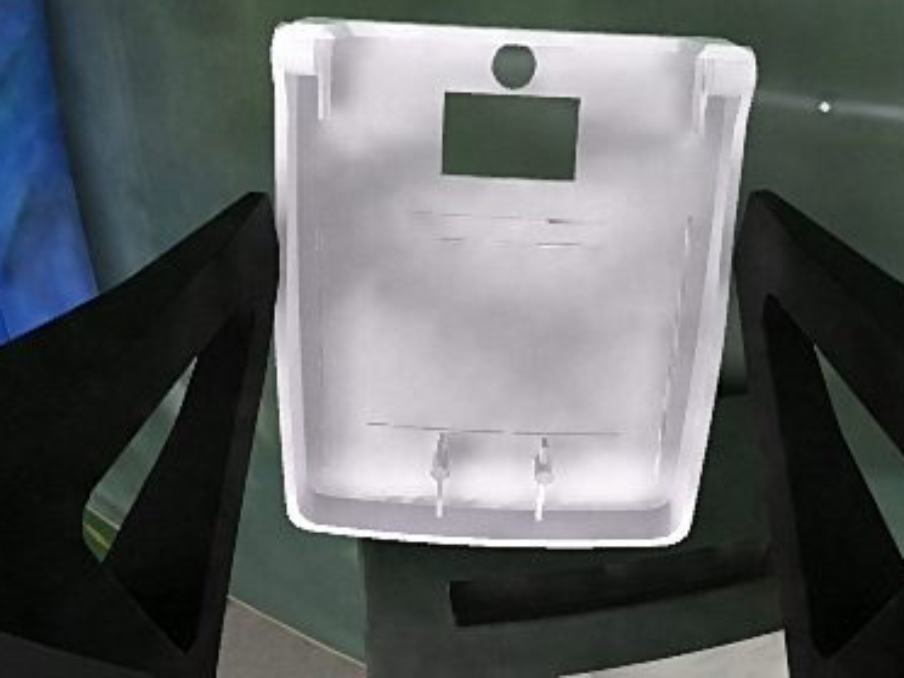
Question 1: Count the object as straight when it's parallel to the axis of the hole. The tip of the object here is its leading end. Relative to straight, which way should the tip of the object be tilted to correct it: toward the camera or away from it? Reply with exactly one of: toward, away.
away
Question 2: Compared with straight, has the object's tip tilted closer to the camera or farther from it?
Closer to the camera.
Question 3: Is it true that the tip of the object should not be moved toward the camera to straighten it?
Yes
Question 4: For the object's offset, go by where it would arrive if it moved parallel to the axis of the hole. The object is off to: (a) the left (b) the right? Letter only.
a
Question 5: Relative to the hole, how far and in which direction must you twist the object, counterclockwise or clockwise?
Twist it 10° counterclockwise.
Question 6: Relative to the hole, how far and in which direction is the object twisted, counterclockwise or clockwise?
It's twisted 10° clockwise.
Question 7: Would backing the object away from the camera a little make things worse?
No
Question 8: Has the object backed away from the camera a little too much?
No
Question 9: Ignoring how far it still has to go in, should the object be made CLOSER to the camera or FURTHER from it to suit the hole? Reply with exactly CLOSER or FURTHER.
FURTHER
